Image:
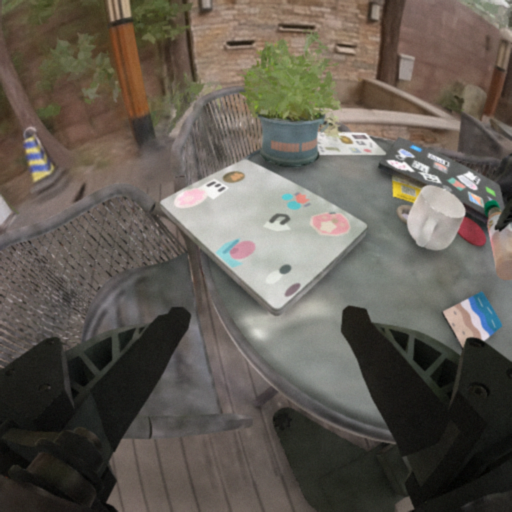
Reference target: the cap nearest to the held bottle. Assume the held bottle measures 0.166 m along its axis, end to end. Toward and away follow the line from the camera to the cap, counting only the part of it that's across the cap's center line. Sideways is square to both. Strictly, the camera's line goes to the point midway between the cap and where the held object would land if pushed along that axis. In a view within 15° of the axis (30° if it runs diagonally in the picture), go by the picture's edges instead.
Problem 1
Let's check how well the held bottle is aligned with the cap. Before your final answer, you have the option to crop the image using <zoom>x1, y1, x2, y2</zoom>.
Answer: <zoom>412, 180, 512, 280</zoom>
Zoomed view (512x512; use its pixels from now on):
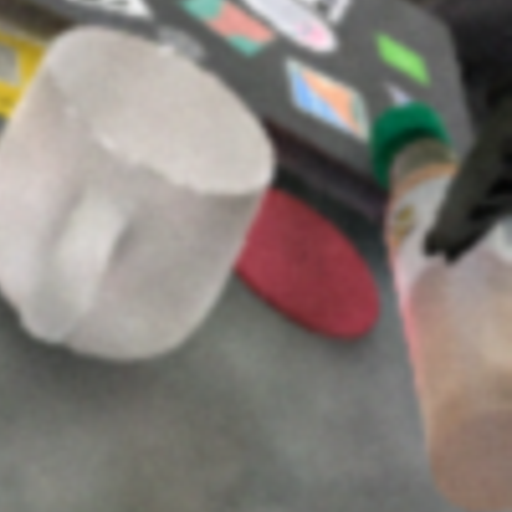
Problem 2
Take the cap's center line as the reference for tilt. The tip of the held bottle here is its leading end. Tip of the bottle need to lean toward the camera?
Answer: Yes
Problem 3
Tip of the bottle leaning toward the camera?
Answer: No
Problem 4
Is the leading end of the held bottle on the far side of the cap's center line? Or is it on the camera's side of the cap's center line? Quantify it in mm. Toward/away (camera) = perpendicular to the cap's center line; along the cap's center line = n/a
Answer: Unclear from this view: somewhere between 15.0 mm to the camera's side and 2.0 mm to the camera's side. A closer look or another angle would help.
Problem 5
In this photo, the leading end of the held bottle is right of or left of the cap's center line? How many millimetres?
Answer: Can't tell exactly from this view: somewhere between 5.0 mm left and 6.0 mm right. I'd look again from closer, or from another side.
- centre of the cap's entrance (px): (413, 162)
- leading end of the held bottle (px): (426, 173)
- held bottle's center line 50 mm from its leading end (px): (448, 246)
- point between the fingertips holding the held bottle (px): (448, 308)
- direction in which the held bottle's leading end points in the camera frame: [0.48, -0.69, 0.54]
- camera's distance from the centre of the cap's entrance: 65.2 cm
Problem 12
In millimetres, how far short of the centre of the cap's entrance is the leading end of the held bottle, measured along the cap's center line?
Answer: Can't tell exactly at this size: roughly 0 to 35 mm. A closer look would help.
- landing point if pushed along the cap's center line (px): (419, 149)
